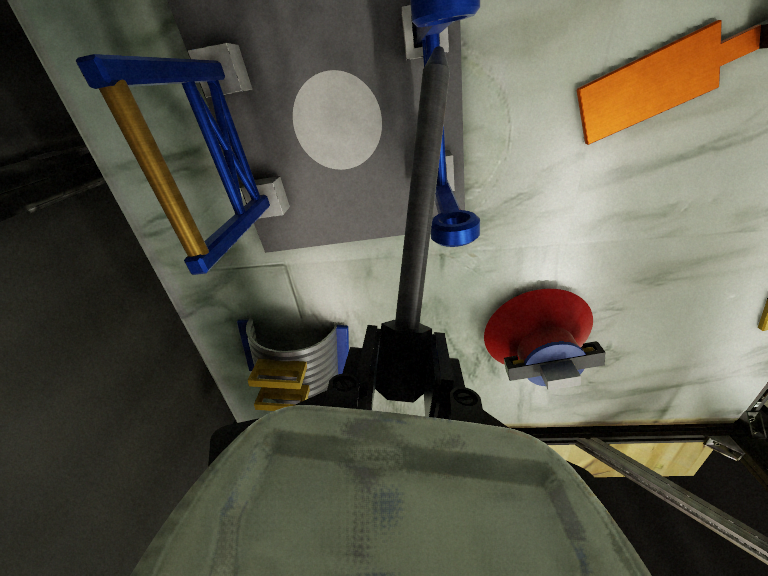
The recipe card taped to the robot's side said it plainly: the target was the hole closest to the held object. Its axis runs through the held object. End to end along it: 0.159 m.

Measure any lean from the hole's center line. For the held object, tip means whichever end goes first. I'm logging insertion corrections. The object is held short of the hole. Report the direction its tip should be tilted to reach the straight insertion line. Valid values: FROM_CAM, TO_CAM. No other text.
TO_CAM
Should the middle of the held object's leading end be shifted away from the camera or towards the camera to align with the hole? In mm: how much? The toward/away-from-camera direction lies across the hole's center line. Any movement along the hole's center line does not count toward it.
Hard to tell from this view: somewhere between 4.0 mm towards and 14.0 mm away. I'd look again from closer, or from another side.
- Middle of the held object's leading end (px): (439, 48)
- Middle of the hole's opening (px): (445, 20)
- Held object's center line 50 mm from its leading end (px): (425, 166)
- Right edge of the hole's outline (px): (466, 16)
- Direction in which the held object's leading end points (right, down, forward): [0.10, -0.99, -0.14]
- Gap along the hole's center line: 9.0 mm
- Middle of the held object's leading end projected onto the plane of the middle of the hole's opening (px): (437, 22)
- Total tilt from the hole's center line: 29°
